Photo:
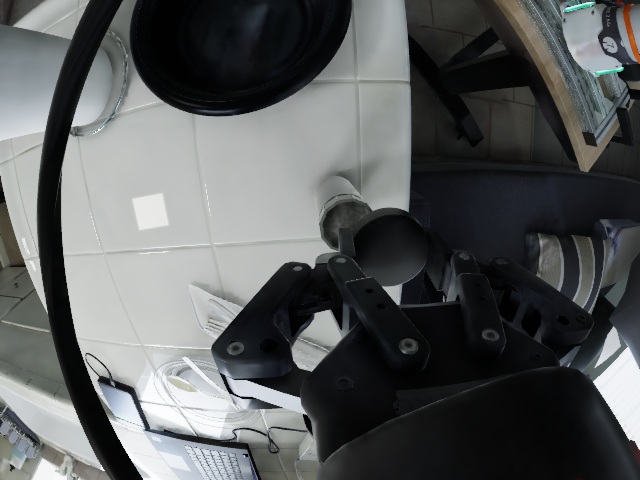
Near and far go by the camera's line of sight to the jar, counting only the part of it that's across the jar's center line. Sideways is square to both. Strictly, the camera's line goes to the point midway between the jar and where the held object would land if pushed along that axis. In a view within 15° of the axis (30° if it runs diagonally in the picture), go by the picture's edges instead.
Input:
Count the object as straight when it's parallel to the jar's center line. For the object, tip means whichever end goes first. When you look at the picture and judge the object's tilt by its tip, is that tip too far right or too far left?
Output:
The tip is too far right.
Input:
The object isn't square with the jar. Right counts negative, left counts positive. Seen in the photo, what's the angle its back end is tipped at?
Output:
7°
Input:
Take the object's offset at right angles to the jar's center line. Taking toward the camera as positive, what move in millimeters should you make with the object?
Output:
9.9 mm
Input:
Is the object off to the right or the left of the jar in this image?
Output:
The right
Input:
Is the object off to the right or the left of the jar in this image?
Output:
The right
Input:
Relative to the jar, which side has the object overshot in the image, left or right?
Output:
Right
